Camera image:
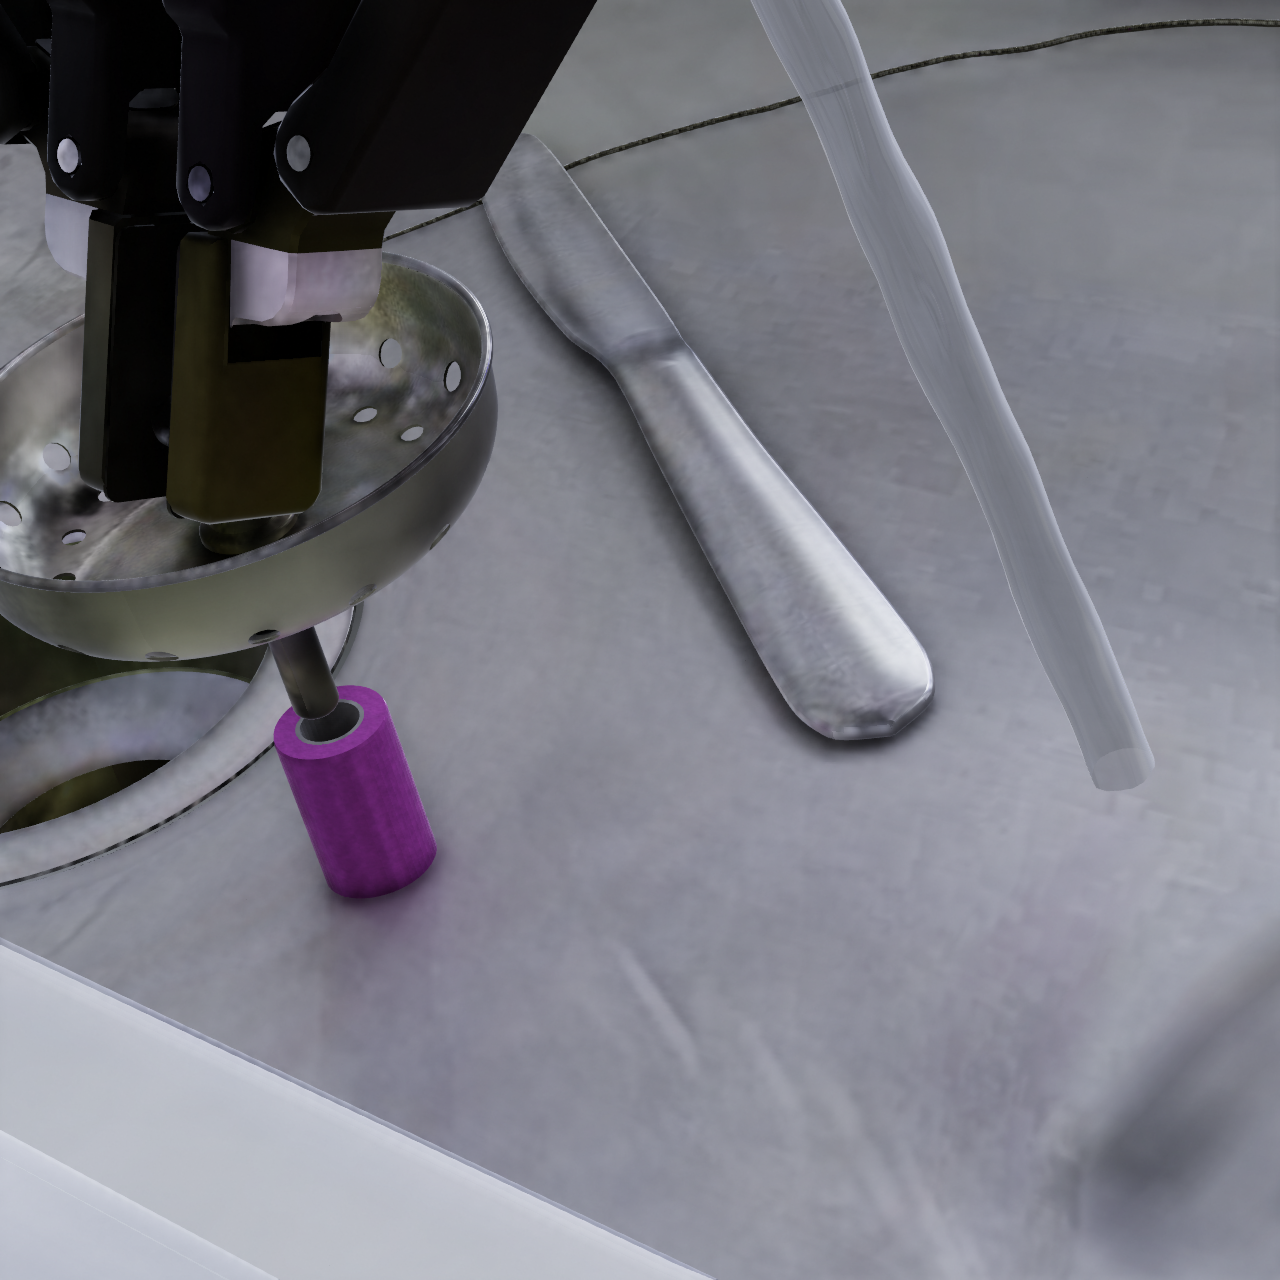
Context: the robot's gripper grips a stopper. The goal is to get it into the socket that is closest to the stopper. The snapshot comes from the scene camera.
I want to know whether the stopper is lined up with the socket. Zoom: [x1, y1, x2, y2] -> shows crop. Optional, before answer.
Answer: [190, 530, 470, 810]
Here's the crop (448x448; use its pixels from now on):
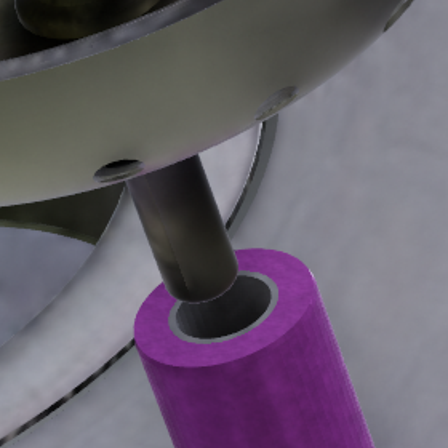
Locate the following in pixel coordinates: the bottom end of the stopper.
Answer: (205, 285)
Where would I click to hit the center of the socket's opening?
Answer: (223, 307)
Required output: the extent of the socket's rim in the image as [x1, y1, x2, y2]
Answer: [175, 275, 271, 338]
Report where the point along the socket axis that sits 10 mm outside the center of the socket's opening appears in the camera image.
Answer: (191, 219)
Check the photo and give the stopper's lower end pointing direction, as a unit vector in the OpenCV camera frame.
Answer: [0.24, 0.78, 0.57]
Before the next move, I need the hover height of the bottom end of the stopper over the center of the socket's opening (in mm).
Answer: 5.6
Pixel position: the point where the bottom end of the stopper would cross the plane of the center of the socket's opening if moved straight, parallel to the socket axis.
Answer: (223, 334)
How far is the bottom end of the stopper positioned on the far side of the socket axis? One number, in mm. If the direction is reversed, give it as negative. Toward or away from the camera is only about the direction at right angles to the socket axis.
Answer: -4.1
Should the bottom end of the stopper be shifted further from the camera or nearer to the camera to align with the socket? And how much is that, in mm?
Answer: 4.1 mm further
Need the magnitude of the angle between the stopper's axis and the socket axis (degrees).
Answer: 0
